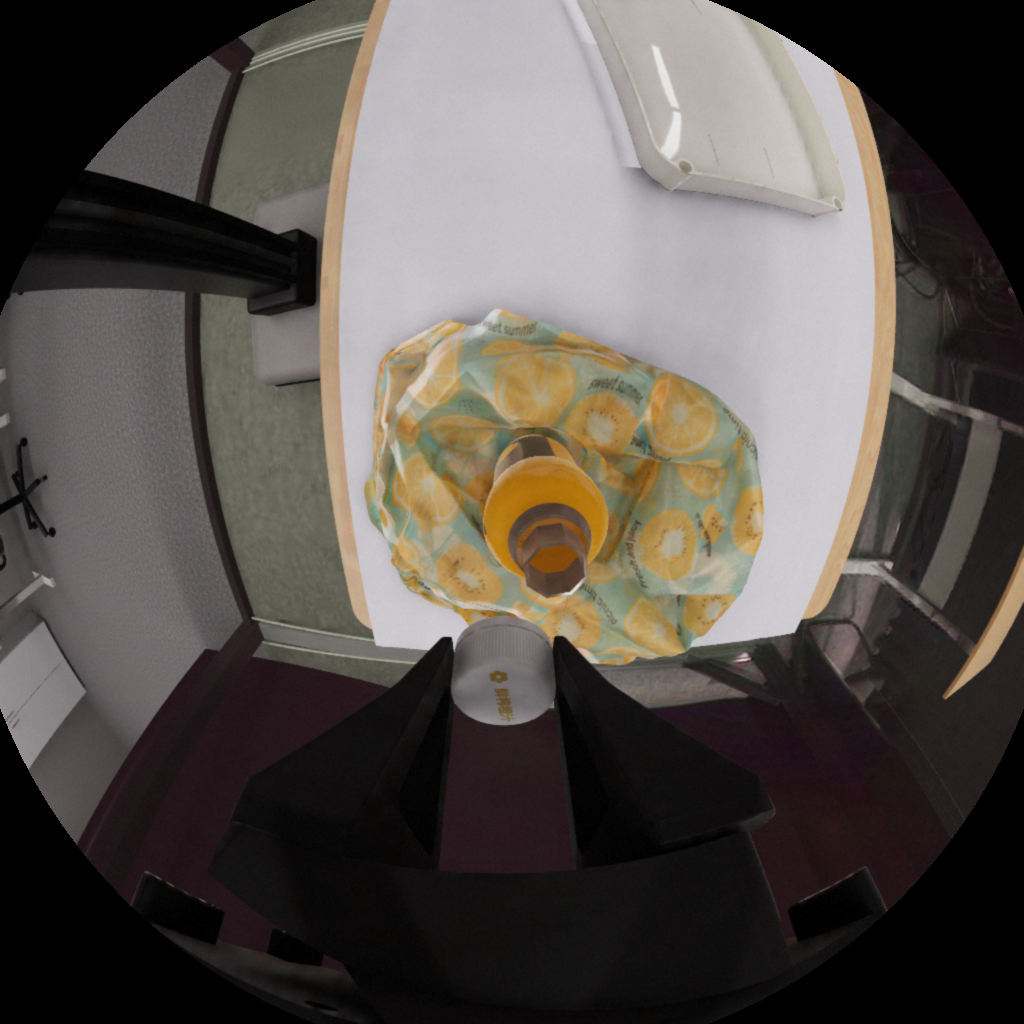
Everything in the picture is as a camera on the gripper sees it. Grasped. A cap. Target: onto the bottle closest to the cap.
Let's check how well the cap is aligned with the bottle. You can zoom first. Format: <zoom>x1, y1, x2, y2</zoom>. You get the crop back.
<zoom>330, 450, 630, 750</zoom>
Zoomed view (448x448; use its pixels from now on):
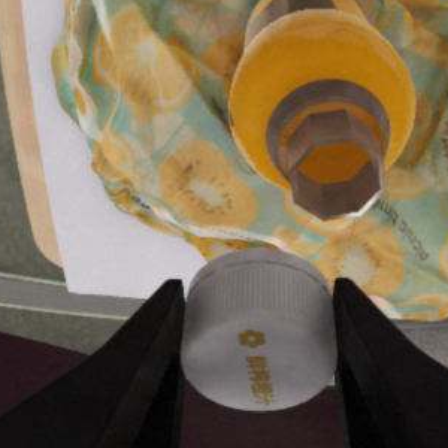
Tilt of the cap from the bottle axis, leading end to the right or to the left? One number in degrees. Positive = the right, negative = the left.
0
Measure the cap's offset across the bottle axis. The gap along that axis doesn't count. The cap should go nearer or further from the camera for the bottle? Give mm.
Nearer, 9.0 mm.
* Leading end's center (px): (259, 302)
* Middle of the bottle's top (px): (338, 180)
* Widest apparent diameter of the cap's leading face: 145 px
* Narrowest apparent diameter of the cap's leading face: 101 px
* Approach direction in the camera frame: [-0.01, -0.39, 0.92]
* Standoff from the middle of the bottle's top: 32.1 mm
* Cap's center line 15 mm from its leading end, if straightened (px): (259, 354)
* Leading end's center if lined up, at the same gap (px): (355, 262)
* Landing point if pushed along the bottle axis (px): (260, 216)
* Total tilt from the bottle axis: 1°
